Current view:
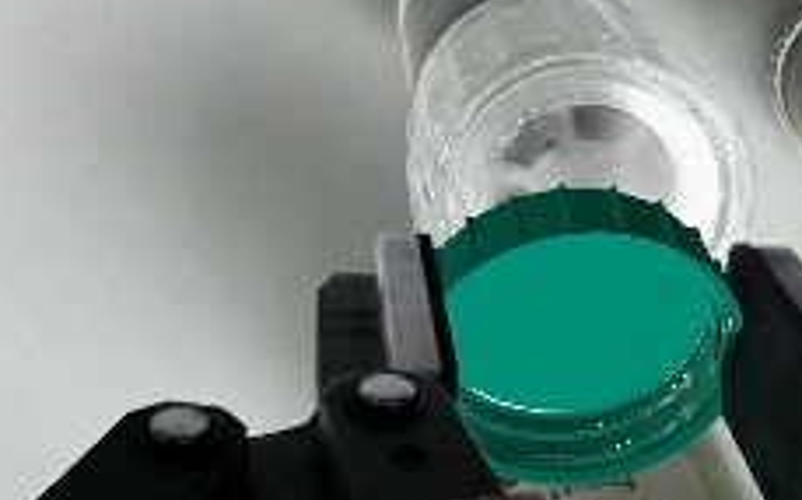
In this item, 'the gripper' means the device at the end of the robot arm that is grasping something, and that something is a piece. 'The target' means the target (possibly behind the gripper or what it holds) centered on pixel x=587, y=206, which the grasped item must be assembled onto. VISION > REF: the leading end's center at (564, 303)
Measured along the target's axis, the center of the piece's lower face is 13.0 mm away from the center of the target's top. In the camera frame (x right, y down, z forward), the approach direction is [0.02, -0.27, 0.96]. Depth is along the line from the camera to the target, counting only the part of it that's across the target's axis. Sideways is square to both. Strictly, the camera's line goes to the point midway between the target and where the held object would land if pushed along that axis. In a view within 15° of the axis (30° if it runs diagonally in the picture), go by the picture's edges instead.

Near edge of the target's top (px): (537, 83)
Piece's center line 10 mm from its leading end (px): (576, 357)
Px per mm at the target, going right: 7.5
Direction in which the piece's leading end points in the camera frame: [0.02, -0.52, 0.86]
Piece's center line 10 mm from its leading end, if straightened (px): (577, 339)
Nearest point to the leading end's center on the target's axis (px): (604, 243)
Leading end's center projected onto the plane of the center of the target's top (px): (550, 262)
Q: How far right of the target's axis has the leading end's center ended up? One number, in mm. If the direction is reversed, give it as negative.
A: -7.5
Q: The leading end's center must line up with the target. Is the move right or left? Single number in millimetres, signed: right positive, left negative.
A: +7.5
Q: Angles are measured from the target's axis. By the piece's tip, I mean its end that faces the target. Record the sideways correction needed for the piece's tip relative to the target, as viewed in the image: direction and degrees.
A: Left, 6°
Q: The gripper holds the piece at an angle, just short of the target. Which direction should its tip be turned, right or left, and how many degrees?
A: Left, 6 degrees
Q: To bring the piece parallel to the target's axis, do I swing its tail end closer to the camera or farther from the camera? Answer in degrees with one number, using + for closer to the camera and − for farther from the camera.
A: +14
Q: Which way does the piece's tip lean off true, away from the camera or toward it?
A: Toward
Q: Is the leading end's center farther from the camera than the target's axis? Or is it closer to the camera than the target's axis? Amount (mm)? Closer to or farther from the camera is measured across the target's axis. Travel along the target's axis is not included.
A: 5.7 mm farther
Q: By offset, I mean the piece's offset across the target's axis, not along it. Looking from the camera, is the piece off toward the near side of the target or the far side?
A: Far side
